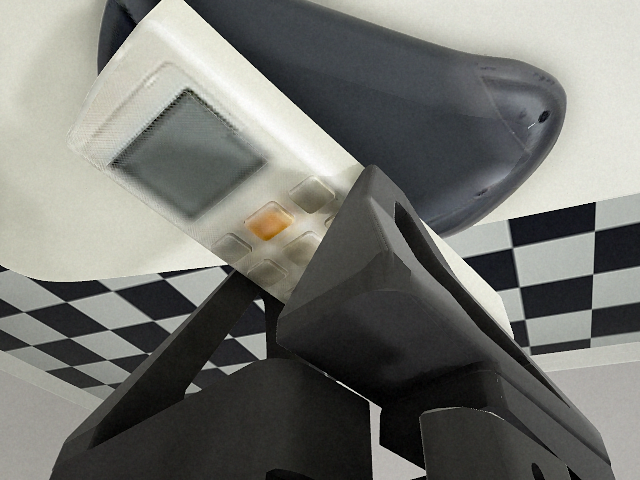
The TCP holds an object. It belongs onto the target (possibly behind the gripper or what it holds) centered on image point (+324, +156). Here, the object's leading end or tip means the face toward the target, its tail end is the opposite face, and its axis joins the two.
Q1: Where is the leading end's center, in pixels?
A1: (321, 216)
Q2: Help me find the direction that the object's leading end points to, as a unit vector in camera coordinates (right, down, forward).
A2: [0.04, -0.67, 0.75]
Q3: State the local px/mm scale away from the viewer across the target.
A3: 2.5
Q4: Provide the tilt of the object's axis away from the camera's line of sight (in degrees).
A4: 39°
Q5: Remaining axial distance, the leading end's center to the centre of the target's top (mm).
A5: 14.6 mm
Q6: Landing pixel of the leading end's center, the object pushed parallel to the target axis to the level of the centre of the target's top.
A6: (323, 183)
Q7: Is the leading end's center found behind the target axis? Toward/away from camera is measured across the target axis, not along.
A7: yes
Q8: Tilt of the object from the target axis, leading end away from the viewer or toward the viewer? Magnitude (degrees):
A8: away, 9°
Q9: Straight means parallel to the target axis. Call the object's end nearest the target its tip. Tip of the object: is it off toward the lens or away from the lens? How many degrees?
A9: Away from the lens, 9°
